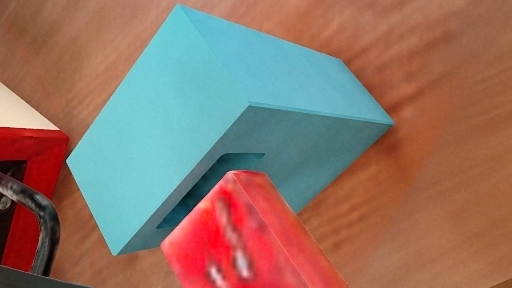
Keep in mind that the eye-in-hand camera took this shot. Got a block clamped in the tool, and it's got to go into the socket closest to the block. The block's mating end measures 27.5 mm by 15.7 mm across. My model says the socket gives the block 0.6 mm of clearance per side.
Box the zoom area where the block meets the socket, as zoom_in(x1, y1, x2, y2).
zoom_in(100, 78, 310, 288)
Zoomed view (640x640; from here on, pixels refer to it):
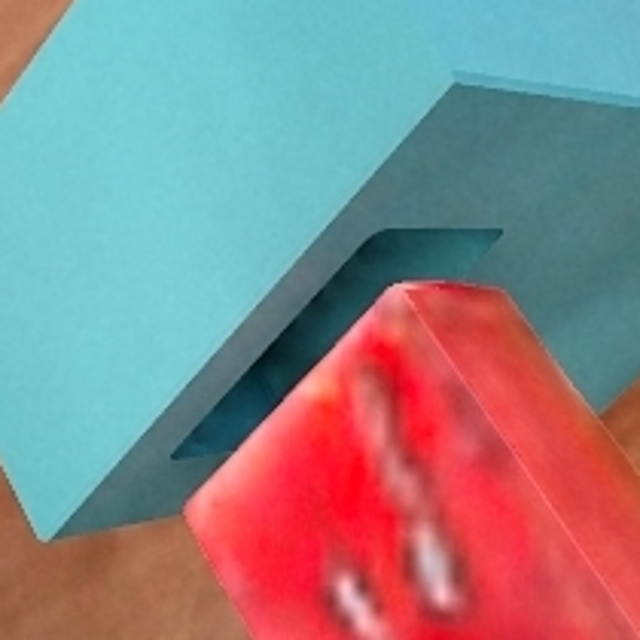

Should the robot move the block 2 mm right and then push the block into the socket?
No. Swing the block's back end 2° farther from the camera, pivoting on its leading end. Turn it 5° counterclockwise, as seen from its back end. Then make that move, and push it straight in.

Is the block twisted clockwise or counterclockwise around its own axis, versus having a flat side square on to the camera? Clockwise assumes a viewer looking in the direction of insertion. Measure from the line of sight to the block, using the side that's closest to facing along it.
counterclockwise

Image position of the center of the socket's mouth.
(337, 344)

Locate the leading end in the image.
(340, 392)

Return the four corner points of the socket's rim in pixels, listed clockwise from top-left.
(376, 227), (509, 228), (306, 439), (163, 461)

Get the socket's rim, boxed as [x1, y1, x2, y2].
[163, 227, 509, 461]

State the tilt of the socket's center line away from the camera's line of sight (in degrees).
68°

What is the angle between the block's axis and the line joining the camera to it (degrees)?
67°

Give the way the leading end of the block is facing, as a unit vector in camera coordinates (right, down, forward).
[-0.54, -0.72, 0.43]

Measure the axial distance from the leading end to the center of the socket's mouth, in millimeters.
4 mm

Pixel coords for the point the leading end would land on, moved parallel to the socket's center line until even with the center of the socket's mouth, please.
(317, 354)
